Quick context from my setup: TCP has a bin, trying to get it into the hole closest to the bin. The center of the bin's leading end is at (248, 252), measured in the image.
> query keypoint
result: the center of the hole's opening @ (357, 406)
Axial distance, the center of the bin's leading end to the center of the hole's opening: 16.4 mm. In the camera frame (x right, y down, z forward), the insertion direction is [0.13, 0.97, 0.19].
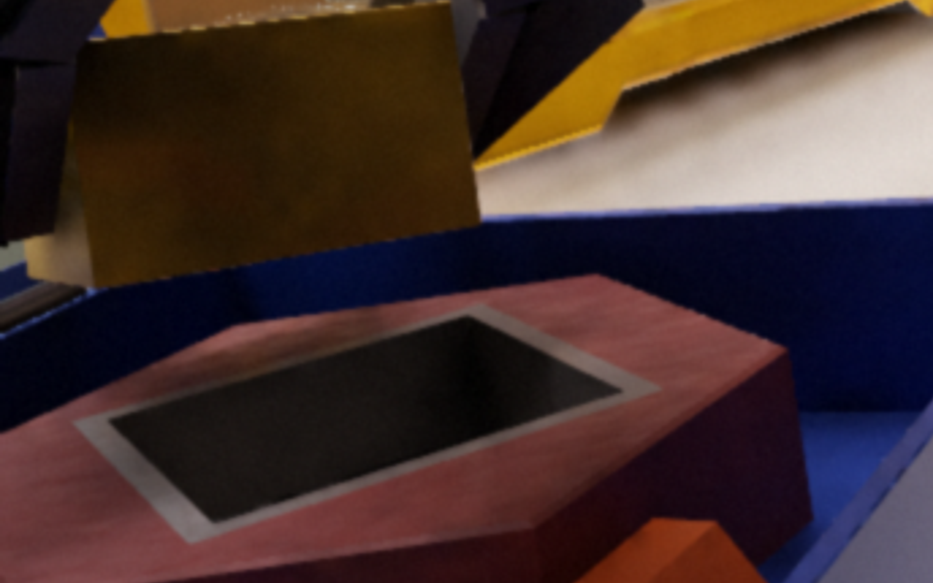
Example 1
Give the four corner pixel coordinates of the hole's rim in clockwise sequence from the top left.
(106, 419), (468, 314), (624, 391), (213, 524)

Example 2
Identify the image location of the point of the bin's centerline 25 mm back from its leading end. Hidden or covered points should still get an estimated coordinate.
(221, 57)

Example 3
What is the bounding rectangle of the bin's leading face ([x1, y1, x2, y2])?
[28, 223, 482, 290]

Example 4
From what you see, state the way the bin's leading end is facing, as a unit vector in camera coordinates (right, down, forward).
[0.13, 0.99, 0.02]

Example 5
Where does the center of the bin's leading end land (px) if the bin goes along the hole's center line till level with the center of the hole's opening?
(272, 374)

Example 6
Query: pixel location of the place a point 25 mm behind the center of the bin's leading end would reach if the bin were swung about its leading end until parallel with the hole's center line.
(210, 61)

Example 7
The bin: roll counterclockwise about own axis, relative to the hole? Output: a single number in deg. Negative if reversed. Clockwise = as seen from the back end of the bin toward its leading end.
-1

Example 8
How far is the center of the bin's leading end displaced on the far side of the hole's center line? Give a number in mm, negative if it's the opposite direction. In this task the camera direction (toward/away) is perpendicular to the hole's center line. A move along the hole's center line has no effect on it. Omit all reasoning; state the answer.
21

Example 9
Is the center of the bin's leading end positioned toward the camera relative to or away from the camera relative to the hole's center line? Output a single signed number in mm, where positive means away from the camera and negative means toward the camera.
21

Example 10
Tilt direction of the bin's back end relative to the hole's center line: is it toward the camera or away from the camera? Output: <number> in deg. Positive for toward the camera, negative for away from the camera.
-10

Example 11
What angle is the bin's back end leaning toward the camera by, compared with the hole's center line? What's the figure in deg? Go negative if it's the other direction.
-10

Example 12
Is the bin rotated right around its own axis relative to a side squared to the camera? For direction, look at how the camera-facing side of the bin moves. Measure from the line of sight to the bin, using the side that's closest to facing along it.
Yes

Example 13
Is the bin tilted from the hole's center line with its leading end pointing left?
Yes

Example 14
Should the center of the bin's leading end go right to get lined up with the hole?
Yes

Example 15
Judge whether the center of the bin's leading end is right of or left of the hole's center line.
Left
